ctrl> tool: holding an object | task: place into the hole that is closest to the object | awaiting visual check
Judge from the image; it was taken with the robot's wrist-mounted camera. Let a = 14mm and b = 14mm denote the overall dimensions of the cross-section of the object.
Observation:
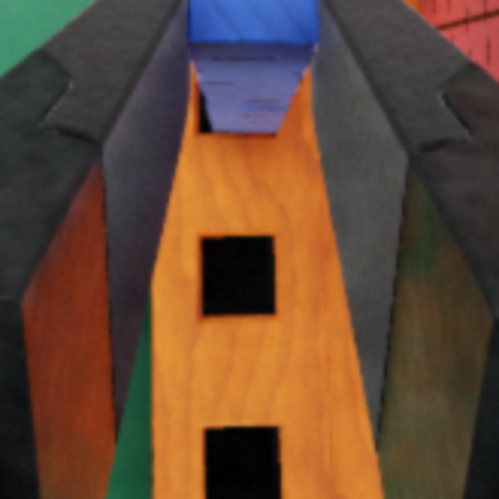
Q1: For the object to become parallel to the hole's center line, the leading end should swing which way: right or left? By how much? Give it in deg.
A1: 3.7 degrees left
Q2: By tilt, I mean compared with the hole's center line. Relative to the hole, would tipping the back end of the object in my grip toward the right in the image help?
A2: Yes
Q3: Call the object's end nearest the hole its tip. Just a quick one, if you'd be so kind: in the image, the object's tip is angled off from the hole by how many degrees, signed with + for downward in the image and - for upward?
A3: +4.8°
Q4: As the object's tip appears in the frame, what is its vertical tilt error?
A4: Tip tilted down
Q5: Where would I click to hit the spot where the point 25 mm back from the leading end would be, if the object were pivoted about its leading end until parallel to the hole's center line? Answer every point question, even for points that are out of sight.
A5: x=254, y=96
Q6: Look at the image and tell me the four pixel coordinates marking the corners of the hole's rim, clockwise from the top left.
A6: x=196, y=57, x=271, y=56, x=273, y=135, x=197, y=136
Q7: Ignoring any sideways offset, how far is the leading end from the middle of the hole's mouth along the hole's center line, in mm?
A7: Can't tell exactly from nearly end-on: probably 0 to 24 mm. A look from the side would help.
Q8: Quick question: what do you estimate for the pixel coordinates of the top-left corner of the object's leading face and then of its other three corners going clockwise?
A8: x=213, y=63, x=278, y=64, x=278, y=132, x=211, y=131
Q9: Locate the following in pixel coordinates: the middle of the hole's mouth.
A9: x=234, y=96
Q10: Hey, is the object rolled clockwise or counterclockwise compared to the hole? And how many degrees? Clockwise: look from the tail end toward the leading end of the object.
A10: 2.4 degrees clockwise
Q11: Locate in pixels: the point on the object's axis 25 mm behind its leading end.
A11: x=246, y=85
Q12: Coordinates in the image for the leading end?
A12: x=245, y=97
